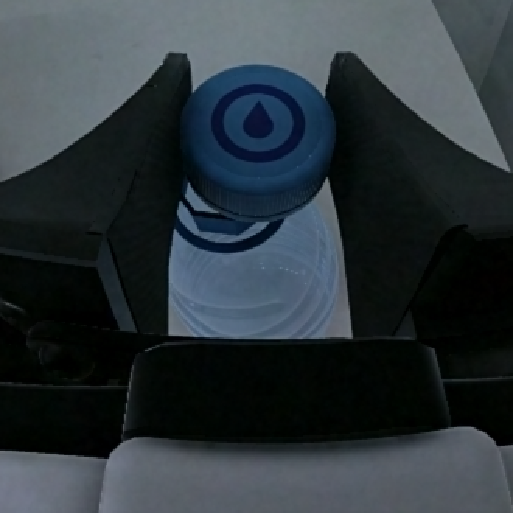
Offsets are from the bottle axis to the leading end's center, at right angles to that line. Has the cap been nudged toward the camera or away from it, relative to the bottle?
Toward it
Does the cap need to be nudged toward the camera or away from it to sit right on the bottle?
Away from it
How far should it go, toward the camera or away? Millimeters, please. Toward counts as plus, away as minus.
-5.2 mm
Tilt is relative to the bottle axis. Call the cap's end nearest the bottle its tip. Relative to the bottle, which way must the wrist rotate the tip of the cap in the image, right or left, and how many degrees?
Right, 6 degrees
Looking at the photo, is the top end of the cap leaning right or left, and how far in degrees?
Right, 6°
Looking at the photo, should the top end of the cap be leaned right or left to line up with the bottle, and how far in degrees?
Left, 6°
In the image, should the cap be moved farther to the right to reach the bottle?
No
